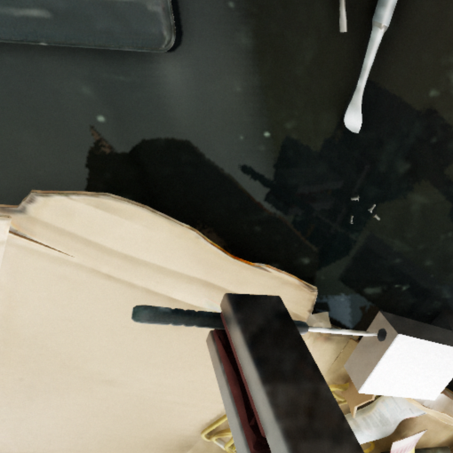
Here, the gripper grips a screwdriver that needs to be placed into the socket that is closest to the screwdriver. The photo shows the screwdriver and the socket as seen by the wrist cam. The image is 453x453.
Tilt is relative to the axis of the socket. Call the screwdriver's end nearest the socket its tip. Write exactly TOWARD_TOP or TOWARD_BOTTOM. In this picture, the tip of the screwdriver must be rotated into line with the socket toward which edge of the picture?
TOWARD_BOTTOM
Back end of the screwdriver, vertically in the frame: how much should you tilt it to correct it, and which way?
6°, up
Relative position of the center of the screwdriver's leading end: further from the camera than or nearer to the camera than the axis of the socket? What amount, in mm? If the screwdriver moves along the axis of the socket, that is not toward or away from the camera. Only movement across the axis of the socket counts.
Nearer, 0.3 mm
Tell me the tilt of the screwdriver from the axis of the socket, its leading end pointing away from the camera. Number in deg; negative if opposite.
0
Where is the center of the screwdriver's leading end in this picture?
(376, 334)
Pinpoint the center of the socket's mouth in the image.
(381, 334)
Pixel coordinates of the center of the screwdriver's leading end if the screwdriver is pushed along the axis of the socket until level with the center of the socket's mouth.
(382, 335)
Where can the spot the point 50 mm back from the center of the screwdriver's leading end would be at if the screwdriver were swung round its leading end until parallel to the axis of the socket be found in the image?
(259, 308)
